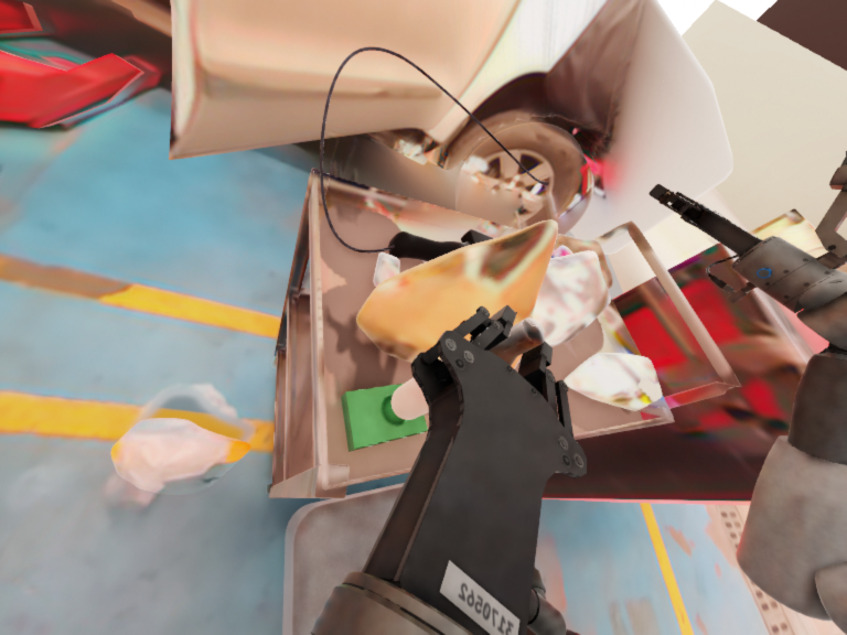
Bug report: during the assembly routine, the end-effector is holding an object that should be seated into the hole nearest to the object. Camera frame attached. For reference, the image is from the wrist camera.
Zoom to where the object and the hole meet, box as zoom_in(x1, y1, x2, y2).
zoom_in(320, 360, 440, 480)
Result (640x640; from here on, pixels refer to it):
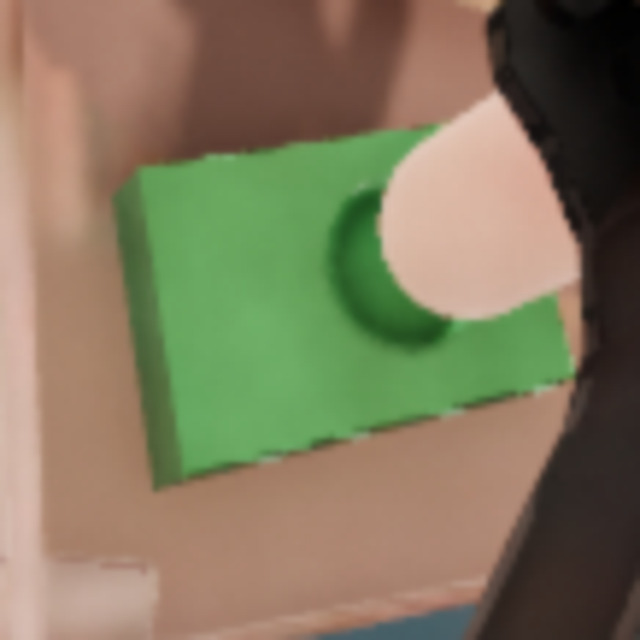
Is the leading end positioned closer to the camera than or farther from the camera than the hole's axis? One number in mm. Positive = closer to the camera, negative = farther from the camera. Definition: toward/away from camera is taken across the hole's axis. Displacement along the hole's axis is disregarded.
10.8
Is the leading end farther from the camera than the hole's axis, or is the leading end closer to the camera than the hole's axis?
closer
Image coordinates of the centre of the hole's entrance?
(409, 257)
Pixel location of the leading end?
(459, 229)
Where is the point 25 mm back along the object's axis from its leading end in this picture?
(527, 190)
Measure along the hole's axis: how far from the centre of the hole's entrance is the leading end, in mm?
Unclear at this size: about 29 to 65 mm. A closer look would help.
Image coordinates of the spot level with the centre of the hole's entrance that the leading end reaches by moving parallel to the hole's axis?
(368, 283)
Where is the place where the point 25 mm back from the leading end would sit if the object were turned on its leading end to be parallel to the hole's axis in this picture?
(518, 194)
